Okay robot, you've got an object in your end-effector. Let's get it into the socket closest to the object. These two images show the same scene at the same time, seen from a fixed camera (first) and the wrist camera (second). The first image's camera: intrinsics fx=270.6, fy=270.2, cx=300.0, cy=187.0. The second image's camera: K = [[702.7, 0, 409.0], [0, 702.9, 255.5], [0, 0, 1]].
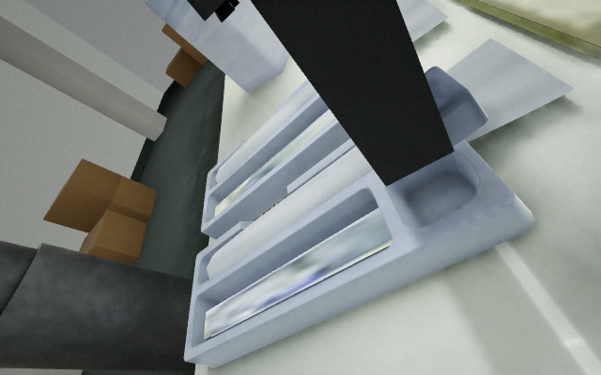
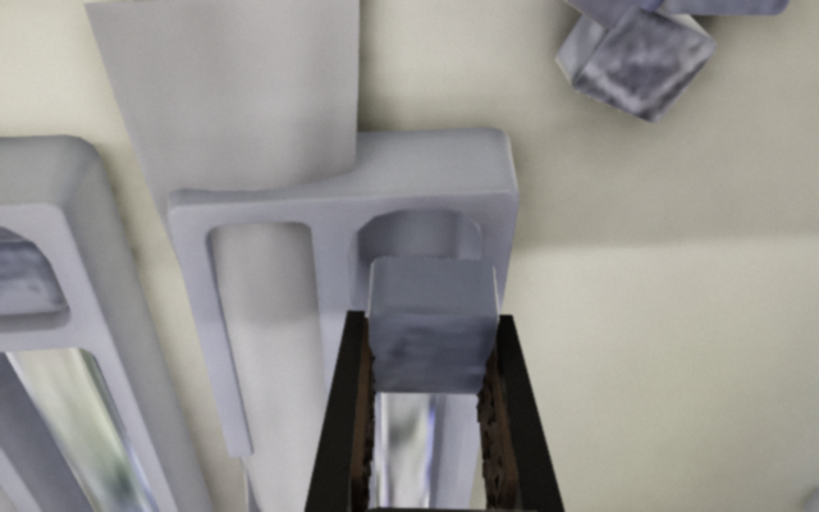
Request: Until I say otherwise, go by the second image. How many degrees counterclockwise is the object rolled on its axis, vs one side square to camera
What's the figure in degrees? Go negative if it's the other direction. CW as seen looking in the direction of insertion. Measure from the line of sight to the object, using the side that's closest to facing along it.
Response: -3.7
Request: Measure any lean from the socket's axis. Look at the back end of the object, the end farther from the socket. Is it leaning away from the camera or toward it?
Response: Away
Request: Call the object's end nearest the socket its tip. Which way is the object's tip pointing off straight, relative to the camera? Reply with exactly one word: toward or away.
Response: toward
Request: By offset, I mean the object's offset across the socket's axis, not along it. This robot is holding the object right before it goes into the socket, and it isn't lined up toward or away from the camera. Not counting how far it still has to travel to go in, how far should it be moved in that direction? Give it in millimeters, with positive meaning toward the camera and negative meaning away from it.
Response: -16.7 mm
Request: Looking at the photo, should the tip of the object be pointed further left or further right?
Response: It should be pointed further left.
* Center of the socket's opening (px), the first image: (424, 185)
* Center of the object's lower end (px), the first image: (435, 132)
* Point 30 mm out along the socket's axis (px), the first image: (397, 155)
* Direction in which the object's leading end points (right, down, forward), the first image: [0.75, 0.46, 0.48]
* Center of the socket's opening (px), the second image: (416, 270)
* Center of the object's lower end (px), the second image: (429, 297)
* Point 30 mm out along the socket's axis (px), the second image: (431, 351)
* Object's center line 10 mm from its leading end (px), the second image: (430, 331)
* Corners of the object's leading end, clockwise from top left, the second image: (371, 251), (494, 254), (479, 338), (372, 335)
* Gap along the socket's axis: 27.6 mm
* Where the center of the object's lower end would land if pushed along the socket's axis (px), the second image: (415, 224)
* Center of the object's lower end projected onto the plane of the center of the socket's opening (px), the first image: (456, 165)
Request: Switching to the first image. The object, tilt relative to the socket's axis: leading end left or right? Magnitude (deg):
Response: 5.7° right
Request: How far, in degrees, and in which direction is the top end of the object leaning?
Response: 5.7° to the left
